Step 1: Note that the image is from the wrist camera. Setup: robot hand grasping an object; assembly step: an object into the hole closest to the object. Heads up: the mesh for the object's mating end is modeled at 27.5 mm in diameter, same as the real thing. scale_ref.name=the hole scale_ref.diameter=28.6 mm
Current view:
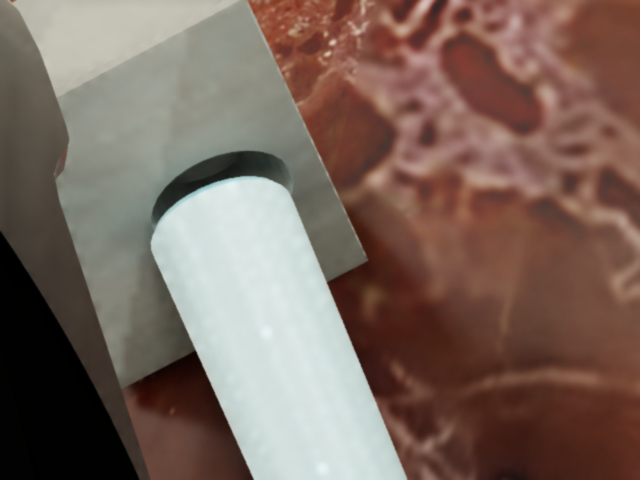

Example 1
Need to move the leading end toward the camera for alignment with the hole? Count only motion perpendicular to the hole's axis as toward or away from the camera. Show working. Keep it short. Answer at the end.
Leading end at (217, 213), hole at (224, 204)
Gap along the axis ≈ 3.2 mm
Pushed straight in, it lands at (212, 200)
Its miss has a component of 8.0 px toward the camera
Scale that way ≈ 3.13 px/mm
Offset = 8.0 / 3.13 = 2.6 mm
=> No
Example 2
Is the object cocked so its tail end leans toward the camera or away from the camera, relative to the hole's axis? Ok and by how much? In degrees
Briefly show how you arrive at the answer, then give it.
Leading end at (217, 213)
30 mm back along its center line: (277, 352)
If it were straight, that would be at (274, 346)
The difference has a component of 7.9 px away from the camera
At about 2.49 px/mm, that's 7.9 / 2.49 = 3.2 mm
Its tail end leans asin(3.2 / 30) = 6° that way, so its leading end points toward the camera
=> 6° away
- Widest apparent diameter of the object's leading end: 137 px
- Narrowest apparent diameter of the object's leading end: 68 px
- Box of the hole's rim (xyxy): [151, 151, 293, 251]
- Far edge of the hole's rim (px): (240, 241)
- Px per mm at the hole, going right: 5.2
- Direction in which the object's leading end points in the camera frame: [-0.40, -0.81, 0.42]
